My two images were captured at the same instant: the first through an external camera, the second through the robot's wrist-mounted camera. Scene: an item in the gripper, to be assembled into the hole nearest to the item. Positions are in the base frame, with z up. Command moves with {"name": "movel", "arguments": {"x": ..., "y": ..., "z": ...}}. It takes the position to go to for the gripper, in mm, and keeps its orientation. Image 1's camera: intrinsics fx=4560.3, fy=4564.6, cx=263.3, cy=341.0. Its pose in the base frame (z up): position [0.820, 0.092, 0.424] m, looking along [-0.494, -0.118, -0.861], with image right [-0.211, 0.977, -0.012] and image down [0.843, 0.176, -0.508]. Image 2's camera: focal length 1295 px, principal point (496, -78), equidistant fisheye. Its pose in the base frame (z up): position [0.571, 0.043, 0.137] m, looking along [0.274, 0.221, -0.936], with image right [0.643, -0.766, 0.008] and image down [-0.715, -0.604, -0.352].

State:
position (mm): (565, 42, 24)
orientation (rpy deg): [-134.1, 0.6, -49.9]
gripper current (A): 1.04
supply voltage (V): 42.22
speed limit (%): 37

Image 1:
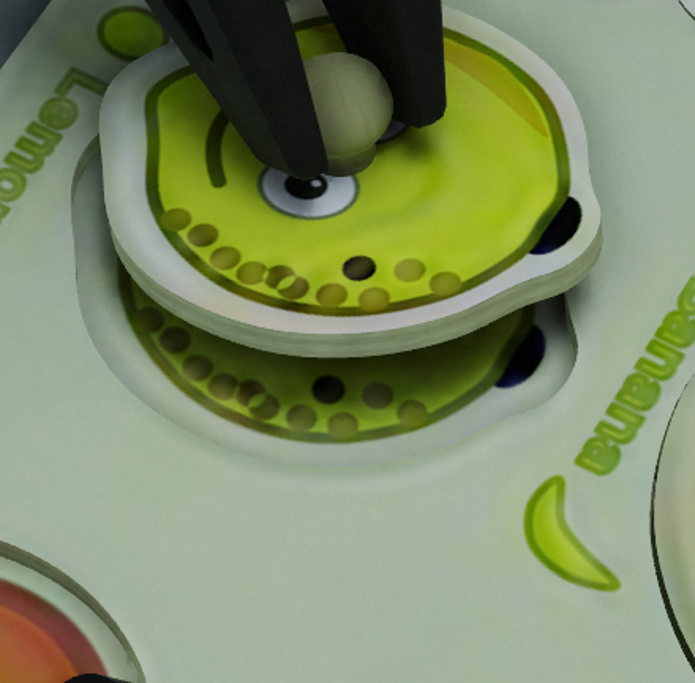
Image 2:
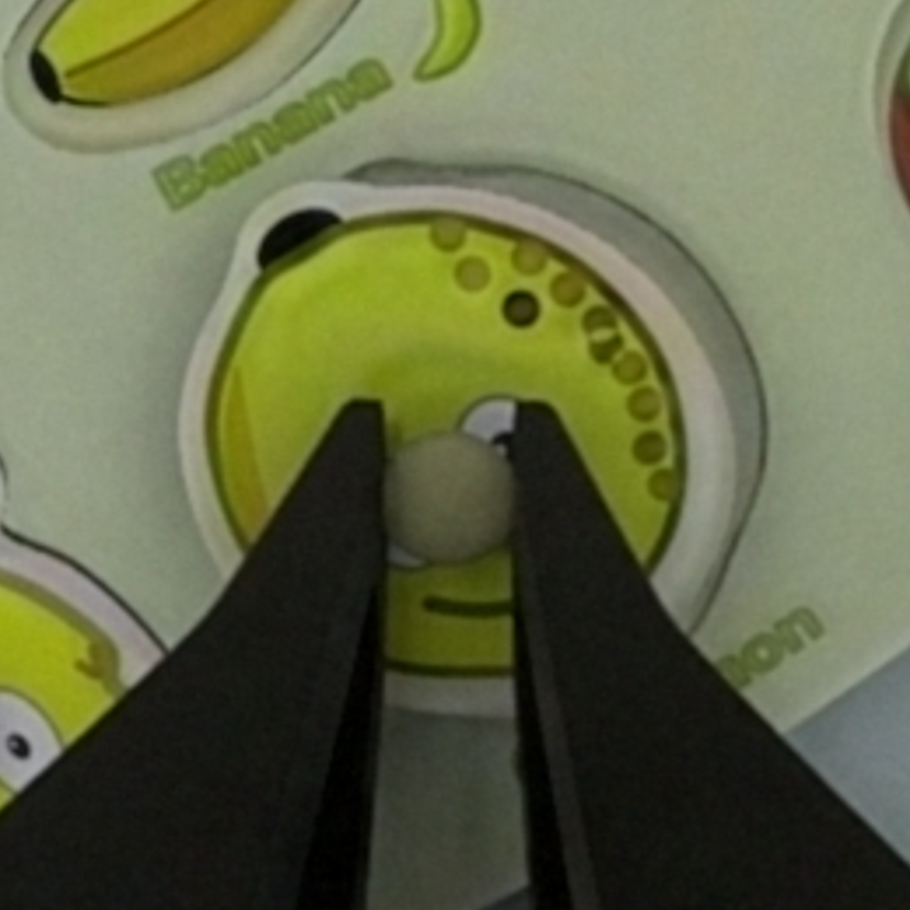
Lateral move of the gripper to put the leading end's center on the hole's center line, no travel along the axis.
{"name": "movel", "arguments": {"x": 571, "y": 40, "z": 24}}
